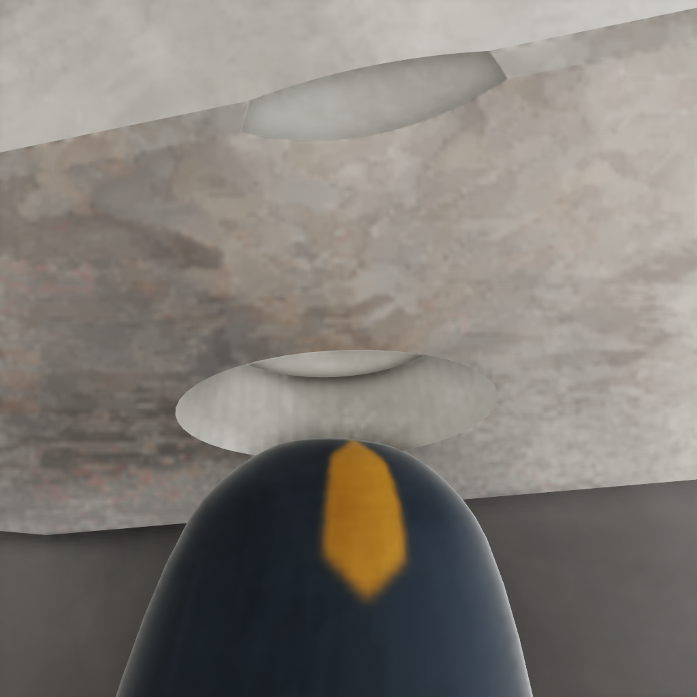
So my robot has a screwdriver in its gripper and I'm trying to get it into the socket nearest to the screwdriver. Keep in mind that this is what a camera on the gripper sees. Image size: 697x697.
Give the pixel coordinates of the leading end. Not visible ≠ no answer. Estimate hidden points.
[342, 448]

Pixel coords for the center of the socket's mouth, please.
[339, 421]

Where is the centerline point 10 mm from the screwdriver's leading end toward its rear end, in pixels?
[336, 554]

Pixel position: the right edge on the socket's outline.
[490, 412]

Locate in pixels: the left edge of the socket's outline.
[184, 430]

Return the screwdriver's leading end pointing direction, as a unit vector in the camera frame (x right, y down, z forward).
[0.05, -0.90, 0.43]

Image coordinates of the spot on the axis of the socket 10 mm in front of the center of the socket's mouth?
[344, 521]

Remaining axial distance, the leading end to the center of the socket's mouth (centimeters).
0.29 cm

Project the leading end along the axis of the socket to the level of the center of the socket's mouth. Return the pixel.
[341, 421]

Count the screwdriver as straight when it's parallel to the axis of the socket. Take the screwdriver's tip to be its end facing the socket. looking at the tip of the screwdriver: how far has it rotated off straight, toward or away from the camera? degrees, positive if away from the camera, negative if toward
-2.6°

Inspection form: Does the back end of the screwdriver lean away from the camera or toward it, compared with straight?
The back end leans 2.6° away from the camera.

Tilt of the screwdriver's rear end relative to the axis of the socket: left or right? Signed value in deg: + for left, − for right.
6.5

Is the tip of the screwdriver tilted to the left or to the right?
The tip is tilted to the right.
